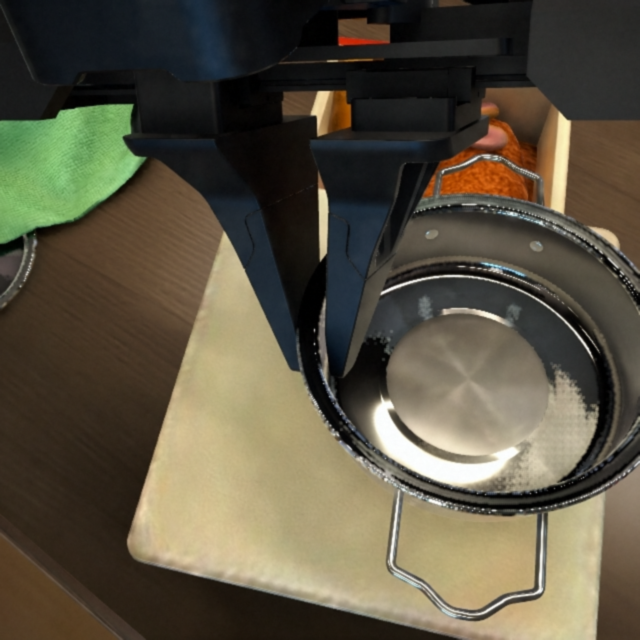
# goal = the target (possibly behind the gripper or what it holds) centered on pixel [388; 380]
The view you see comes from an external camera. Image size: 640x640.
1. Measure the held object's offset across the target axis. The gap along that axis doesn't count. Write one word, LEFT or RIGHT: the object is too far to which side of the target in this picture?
RIGHT
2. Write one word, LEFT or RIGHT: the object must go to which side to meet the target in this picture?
LEFT
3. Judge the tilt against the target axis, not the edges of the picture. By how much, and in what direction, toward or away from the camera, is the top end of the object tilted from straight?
10° away from the camera
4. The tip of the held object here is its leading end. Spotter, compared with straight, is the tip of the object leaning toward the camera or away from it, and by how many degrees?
Toward the camera, 10°
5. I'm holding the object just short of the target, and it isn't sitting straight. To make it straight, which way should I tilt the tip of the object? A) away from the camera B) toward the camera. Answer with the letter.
A
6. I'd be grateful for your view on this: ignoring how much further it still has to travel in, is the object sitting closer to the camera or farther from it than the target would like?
closer
